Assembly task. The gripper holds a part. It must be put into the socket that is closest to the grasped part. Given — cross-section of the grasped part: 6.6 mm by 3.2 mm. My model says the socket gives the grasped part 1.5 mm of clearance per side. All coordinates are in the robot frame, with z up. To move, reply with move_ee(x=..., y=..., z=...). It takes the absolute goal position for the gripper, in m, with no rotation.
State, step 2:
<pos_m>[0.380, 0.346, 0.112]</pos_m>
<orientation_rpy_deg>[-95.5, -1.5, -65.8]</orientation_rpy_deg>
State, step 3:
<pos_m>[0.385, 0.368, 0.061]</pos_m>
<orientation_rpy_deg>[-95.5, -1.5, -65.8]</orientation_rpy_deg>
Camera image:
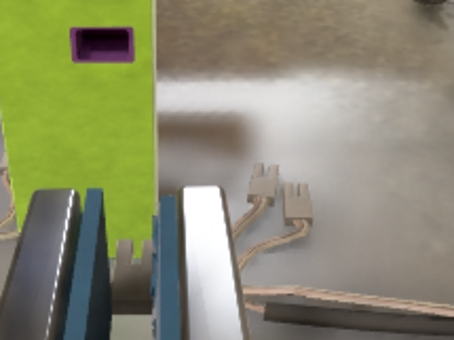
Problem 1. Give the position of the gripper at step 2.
[0.380, 0.346, 0.112]
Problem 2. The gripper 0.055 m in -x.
move_ee(x=0.330, y=0.368, z=0.061)
